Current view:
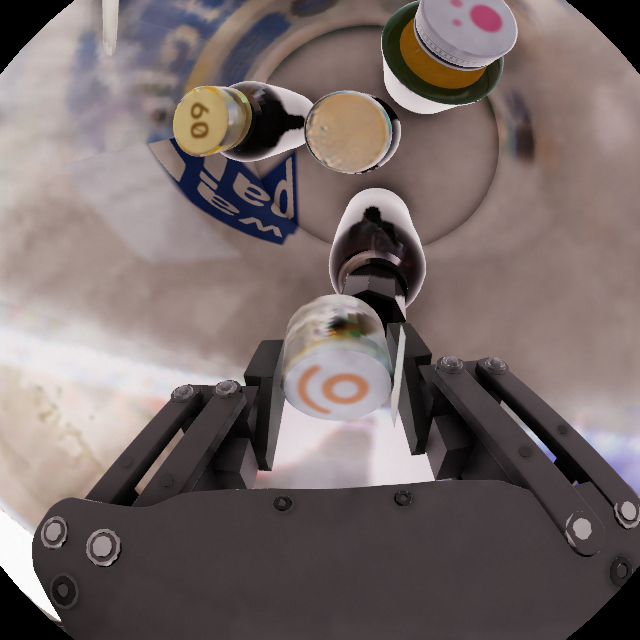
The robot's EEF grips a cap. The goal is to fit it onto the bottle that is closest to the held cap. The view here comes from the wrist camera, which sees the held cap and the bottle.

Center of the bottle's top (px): (369, 320)
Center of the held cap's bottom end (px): (335, 339)
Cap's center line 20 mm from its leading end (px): (337, 387)
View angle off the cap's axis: 39°
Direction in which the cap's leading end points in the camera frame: [0.02, -0.57, 0.82]
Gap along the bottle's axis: 15.9 mm
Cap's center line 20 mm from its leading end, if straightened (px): (323, 389)
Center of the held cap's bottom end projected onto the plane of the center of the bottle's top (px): (342, 309)

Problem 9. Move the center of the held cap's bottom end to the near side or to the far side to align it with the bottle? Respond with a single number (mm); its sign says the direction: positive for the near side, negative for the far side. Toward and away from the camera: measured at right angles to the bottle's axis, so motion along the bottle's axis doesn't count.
-3.1

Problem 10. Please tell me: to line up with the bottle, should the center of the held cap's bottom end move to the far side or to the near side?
Far side

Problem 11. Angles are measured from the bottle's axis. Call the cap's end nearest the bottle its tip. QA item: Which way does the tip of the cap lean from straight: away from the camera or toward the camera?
The tip leans 5° away from the camera.

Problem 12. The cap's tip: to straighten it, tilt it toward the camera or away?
Toward, by 5°.

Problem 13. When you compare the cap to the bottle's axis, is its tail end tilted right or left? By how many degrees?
Right, 11°

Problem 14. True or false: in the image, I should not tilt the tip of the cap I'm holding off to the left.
True

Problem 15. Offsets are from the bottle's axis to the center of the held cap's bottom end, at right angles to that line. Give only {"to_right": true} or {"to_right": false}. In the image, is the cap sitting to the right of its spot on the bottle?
{"to_right": false}

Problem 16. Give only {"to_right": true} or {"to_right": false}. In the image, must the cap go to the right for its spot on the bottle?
{"to_right": true}
